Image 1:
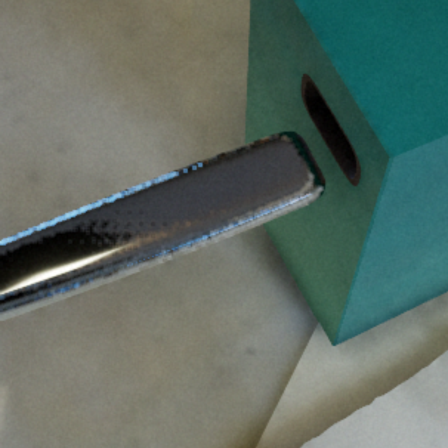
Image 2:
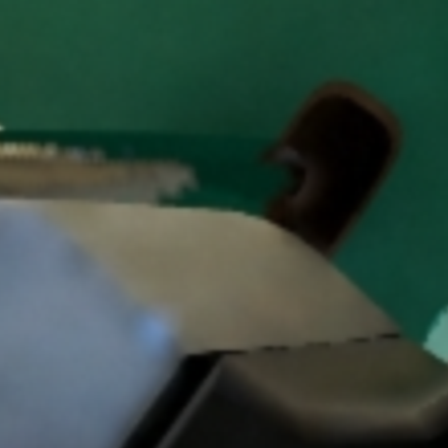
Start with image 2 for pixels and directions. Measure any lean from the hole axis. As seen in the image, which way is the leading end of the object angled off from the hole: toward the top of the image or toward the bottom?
bottom

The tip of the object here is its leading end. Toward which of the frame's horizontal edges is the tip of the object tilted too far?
Toward the bottom edge

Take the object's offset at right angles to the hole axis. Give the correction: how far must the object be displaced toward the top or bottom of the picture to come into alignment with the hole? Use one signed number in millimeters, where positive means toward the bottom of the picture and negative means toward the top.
-1 mm

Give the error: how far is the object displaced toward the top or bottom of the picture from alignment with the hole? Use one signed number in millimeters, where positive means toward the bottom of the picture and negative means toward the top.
+1 mm

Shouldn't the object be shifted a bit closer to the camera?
Yes
